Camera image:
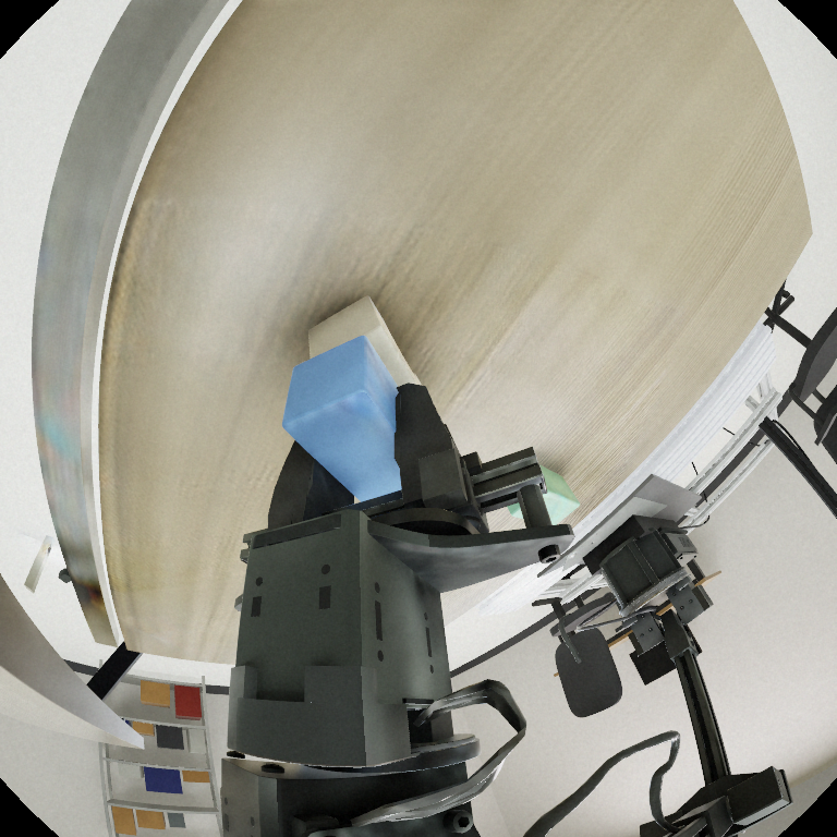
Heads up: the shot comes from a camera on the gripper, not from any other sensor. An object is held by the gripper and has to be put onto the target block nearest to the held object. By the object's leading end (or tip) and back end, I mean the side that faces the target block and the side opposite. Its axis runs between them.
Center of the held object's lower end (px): (369, 407)
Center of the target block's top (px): (385, 403)
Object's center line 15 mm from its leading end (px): (370, 437)
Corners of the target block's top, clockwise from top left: (309, 367), (382, 325), (445, 432), (387, 462)
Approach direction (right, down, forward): [-0.27, -0.64, 0.72]
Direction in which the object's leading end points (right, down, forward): [-0.11, -0.72, 0.69]
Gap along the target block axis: 4.4 mm
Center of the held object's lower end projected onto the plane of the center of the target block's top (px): (367, 400)
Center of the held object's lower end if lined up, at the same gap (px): (387, 410)
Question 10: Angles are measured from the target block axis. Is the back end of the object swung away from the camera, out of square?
Yes
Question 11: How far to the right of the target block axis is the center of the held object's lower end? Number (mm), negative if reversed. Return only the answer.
-6.3
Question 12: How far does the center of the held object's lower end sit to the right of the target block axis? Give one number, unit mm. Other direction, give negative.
-6.3
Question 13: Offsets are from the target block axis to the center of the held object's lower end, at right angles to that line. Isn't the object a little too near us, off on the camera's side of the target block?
Yes
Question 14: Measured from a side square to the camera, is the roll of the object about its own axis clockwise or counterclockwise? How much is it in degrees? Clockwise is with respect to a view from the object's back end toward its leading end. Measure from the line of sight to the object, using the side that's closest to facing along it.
27° counterclockwise
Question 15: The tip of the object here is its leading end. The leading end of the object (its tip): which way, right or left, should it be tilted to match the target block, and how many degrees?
Left, 10°
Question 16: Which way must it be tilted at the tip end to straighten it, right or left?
left
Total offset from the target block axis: 7.7 mm
